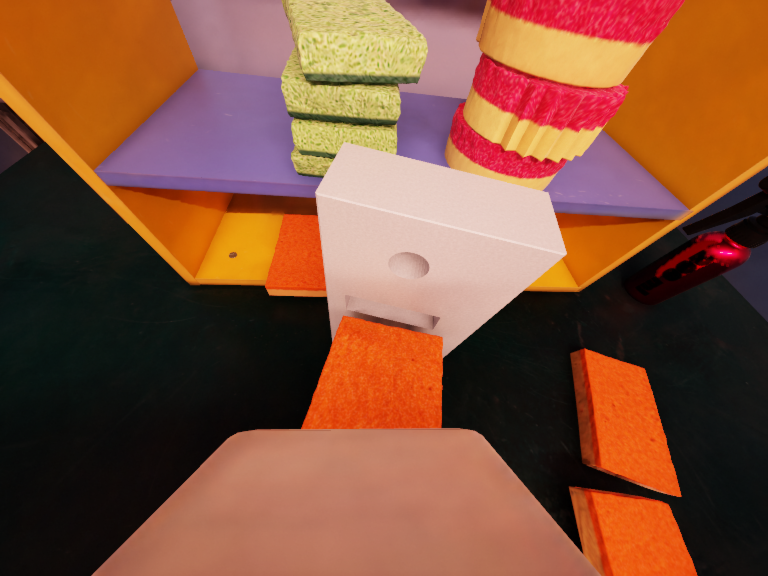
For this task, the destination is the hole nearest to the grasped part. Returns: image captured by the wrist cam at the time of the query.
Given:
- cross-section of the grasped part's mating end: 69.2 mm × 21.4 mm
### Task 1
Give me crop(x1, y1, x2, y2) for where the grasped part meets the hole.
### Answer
crop(300, 250, 480, 430)
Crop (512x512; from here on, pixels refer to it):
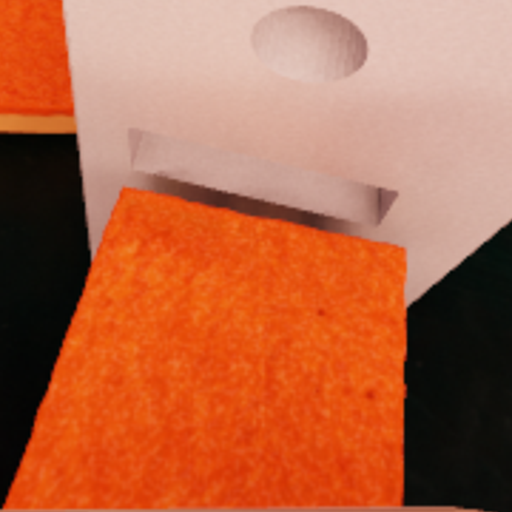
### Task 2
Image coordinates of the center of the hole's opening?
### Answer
[259, 180]
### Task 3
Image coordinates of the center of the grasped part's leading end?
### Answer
[260, 236]
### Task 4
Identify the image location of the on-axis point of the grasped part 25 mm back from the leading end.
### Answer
[242, 331]
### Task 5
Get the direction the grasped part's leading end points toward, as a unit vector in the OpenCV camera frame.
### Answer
[0.19, -0.71, 0.67]
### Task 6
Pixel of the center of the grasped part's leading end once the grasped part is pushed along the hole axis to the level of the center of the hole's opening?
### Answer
[271, 179]
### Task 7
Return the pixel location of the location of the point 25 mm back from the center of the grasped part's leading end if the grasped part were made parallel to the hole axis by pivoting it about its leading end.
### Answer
[242, 338]
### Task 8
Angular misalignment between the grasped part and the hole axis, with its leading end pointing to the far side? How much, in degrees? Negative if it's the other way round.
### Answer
9
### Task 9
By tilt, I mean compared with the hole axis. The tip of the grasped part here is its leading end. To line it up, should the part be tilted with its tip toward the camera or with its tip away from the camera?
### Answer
Tilt it 9° with its tip toward the camera.
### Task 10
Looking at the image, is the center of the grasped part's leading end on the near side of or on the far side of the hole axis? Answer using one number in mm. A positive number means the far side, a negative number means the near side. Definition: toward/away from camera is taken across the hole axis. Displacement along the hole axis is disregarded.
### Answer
-2
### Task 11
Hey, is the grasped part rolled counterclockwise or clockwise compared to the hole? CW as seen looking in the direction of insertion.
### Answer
counterclockwise
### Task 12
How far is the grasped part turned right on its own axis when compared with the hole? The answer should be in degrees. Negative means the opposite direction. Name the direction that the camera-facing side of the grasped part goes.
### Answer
-3
